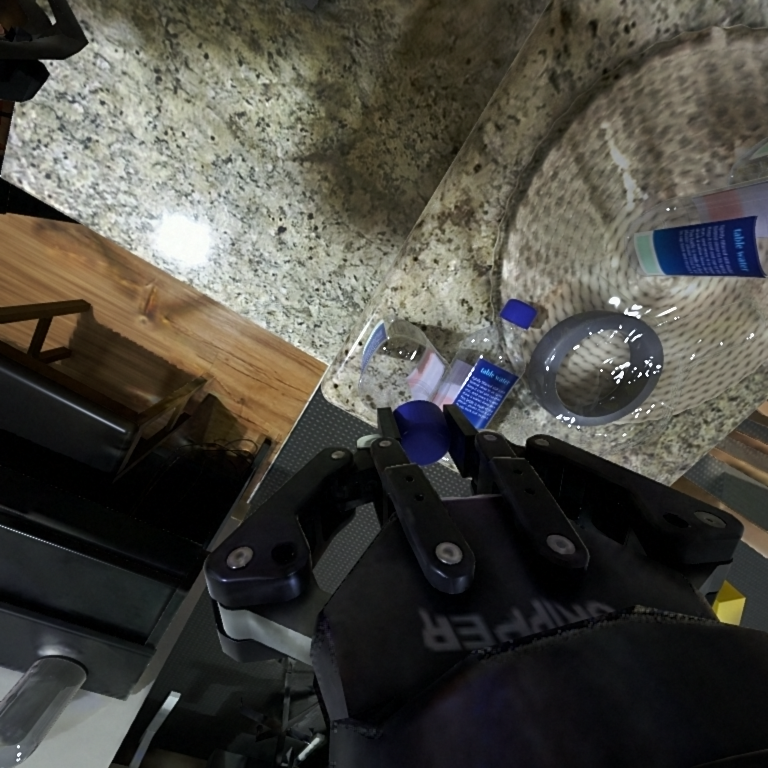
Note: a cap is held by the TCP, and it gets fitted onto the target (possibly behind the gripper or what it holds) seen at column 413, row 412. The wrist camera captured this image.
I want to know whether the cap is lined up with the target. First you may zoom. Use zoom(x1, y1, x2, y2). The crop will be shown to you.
zoom(360, 370, 460, 470)
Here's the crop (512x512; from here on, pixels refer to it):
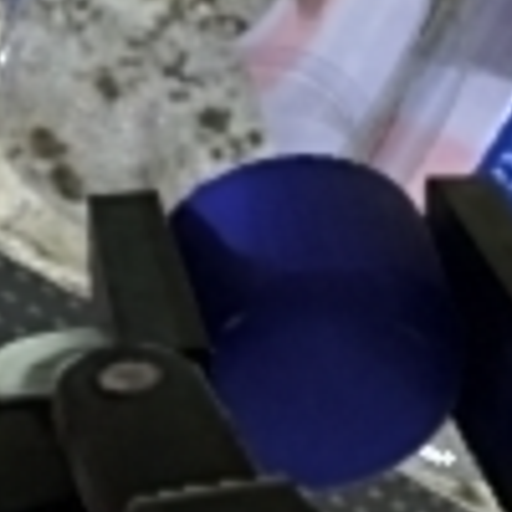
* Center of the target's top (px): [271, 217]
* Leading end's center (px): [285, 269]
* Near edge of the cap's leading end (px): [254, 158]
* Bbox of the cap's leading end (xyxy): [140, 151, 427, 375]
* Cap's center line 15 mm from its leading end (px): [313, 367]
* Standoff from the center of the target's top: 12.3 mm
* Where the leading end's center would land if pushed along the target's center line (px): [271, 219]
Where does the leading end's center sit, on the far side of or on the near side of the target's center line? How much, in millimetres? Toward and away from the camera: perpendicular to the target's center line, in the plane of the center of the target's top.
0.2 mm to the far side
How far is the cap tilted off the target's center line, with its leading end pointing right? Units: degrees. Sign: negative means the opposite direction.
0
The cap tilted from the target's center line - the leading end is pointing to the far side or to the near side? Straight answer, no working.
Near side
